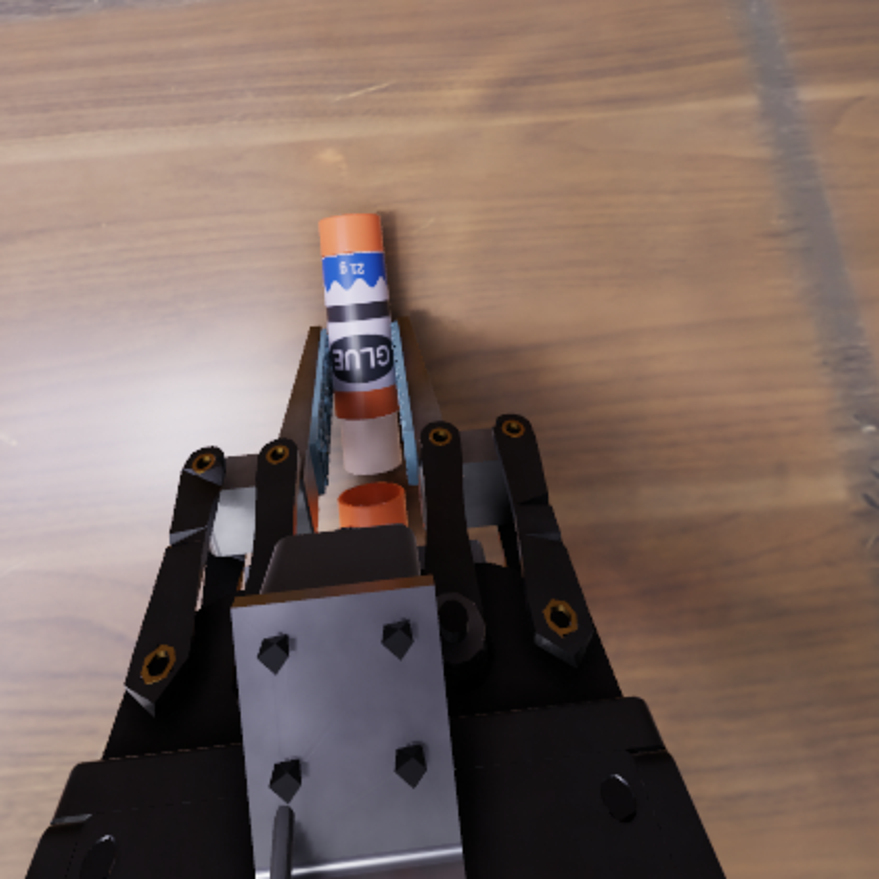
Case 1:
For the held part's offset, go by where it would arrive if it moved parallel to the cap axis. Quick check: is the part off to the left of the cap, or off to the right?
It's off to the right.
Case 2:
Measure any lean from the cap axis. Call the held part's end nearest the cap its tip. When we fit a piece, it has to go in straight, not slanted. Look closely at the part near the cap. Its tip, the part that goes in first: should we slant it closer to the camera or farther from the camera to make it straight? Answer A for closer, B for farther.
A
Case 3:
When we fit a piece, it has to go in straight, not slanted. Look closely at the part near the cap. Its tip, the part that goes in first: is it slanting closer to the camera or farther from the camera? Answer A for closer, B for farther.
B
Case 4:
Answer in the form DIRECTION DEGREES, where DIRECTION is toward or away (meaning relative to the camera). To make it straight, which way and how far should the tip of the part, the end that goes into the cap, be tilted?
toward 3
